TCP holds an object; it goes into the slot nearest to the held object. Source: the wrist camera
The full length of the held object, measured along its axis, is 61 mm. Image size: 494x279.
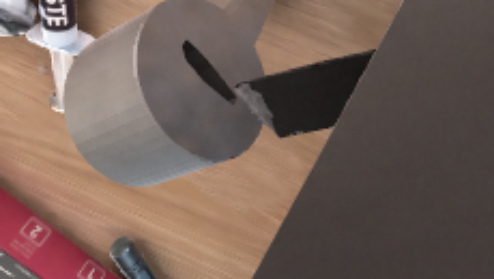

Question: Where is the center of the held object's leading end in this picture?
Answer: (253, 112)
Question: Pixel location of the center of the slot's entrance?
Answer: (209, 74)
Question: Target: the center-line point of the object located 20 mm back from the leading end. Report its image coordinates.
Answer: (337, 94)
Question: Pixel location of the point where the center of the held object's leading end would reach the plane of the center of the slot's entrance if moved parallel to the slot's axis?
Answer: (206, 130)
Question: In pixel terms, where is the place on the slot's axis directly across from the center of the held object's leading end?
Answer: (253, 55)
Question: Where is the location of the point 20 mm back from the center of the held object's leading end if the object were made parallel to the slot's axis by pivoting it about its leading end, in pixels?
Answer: (334, 82)
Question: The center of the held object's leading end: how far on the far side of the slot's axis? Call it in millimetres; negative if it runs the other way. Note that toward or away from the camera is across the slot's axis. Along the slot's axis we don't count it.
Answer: -6.6
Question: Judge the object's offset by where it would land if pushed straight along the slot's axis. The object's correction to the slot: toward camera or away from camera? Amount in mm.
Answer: Away from camera, 6.6 mm.
